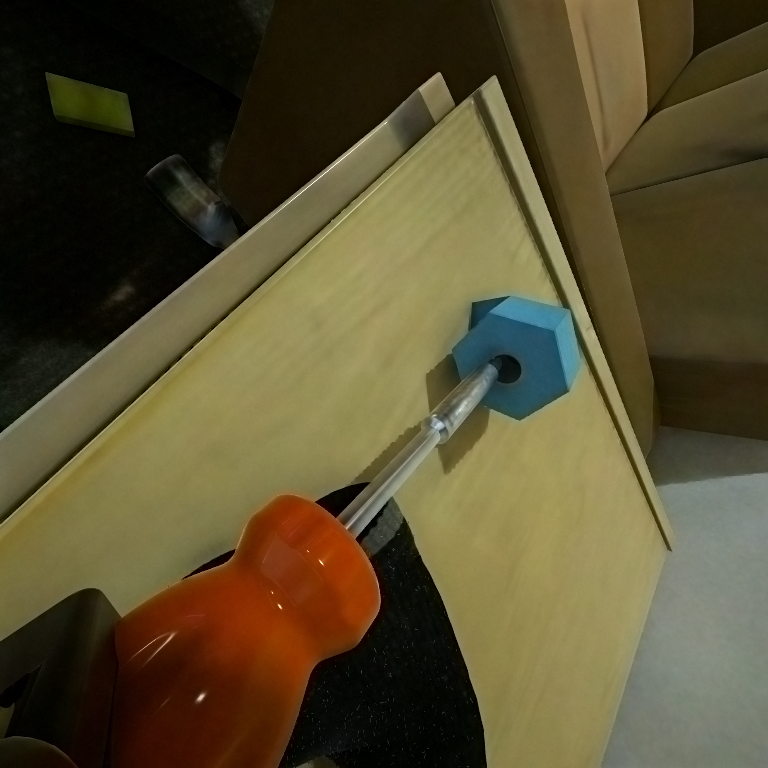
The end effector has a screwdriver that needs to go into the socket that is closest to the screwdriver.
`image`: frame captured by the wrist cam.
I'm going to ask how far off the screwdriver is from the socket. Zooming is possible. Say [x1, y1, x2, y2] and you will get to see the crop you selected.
[440, 300, 540, 400]
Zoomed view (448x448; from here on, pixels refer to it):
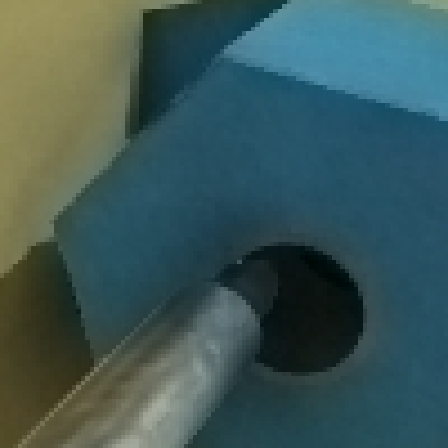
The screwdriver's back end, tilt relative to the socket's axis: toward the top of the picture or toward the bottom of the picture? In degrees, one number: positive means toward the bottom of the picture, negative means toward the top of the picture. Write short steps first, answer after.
Leading end at (266, 267)
30 mm back along its center line: (145, 399)
If it were straight, that would be at (143, 399)
The difference has a component of 0.9 px toward the top of the picture
At about 10.42 px/mm, that's 0.9 / 10.42 = 0.1 mm
Its back end leans asin(0.1 / 30) = 0° that way
=> 0
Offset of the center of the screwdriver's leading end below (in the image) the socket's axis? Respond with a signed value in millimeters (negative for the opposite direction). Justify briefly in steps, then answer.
Leading end at (266, 267), socket at (290, 310)
Gap along the axis ≈ 0.4 mm
Pushed straight in, it lands at (268, 266)
Its miss has a component of 36.7 px toward the top of the picture
Scale that way ≈ 9.32 px/mm
Offset = 36.7 / 9.32 = 3.9 mm
=> -3.9
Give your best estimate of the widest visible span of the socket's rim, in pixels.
147
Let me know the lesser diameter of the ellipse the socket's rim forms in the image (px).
126
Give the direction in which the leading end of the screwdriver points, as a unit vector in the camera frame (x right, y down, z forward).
[0.58, -0.42, 0.70]
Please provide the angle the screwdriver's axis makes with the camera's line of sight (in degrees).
28
